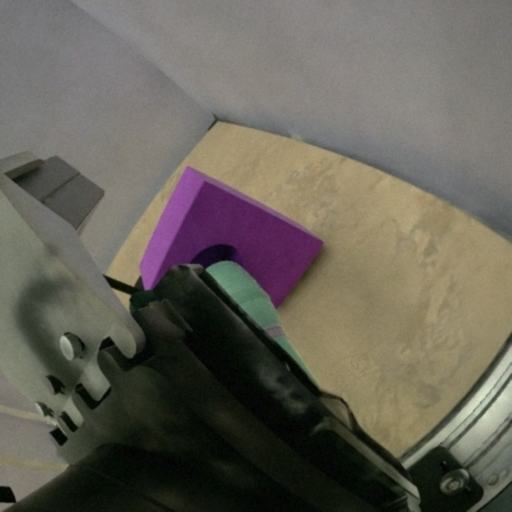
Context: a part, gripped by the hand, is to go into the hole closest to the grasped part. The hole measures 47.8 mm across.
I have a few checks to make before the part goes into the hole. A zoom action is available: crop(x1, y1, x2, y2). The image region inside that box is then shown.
crop(160, 220, 260, 320)
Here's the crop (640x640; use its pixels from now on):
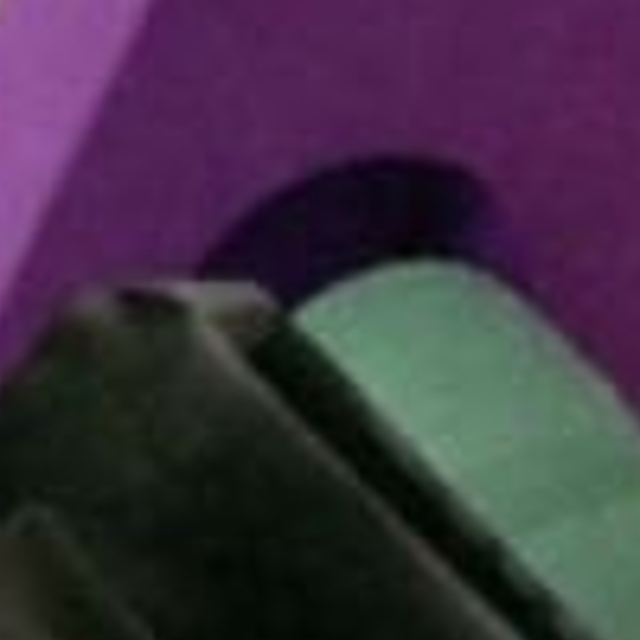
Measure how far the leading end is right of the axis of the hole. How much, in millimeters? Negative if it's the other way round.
-0.9
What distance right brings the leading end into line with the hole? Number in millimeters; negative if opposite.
+0.9
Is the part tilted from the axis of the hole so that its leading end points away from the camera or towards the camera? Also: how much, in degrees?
8 deg towards
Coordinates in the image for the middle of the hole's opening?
(355, 326)
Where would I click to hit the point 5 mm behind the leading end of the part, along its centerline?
(385, 390)
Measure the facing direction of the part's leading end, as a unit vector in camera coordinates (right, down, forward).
[-0.49, -0.65, 0.59]
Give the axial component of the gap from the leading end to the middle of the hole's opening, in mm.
6.2
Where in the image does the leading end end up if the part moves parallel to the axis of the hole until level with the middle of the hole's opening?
(348, 330)
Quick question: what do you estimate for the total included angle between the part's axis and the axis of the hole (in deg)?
9
